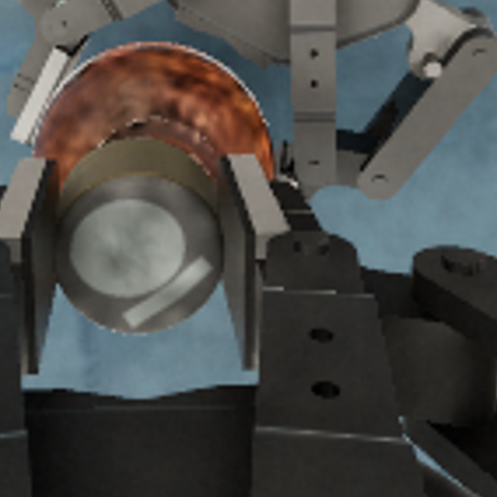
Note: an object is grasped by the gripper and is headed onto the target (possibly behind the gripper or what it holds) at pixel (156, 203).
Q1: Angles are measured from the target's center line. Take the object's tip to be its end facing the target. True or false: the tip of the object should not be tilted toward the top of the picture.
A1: True

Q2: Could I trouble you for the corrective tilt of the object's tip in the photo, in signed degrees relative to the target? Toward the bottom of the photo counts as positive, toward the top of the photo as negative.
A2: +11°

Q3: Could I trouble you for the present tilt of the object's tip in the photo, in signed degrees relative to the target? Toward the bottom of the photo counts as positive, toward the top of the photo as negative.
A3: -11°

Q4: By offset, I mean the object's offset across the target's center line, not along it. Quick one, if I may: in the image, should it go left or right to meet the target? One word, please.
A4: right
